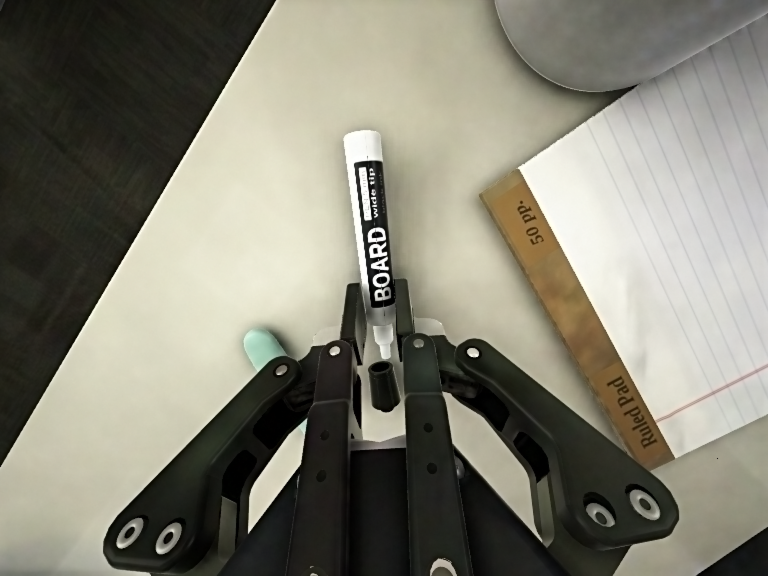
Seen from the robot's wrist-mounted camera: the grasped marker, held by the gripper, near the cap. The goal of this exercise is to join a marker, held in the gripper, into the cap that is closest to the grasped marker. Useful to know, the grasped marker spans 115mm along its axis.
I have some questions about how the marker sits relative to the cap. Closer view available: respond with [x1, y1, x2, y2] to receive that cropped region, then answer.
[340, 300, 440, 400]
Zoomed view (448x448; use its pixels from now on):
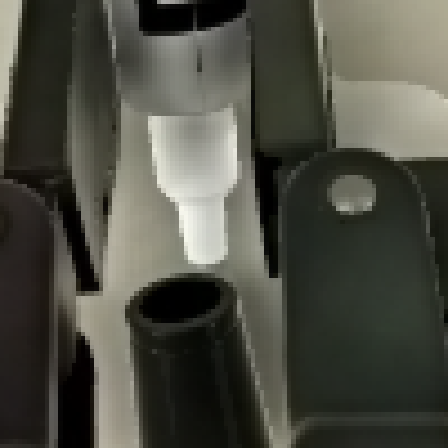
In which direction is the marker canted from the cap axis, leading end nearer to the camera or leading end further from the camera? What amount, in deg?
5° further
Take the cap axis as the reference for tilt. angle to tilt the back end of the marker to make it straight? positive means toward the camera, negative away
-5°
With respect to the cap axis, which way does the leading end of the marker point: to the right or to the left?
Left
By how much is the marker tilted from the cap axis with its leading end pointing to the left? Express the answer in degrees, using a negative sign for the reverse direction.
+3
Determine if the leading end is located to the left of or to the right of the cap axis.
Right
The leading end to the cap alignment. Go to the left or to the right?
Left
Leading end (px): [207, 260]
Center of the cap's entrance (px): [180, 300]
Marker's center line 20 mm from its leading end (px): [191, 120]
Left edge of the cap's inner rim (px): [139, 308]
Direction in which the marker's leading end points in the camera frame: [0.10, 0.95, 0.28]
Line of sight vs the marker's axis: 58°
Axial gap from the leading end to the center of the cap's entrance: 6.8 mm
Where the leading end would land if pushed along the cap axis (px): [215, 308]
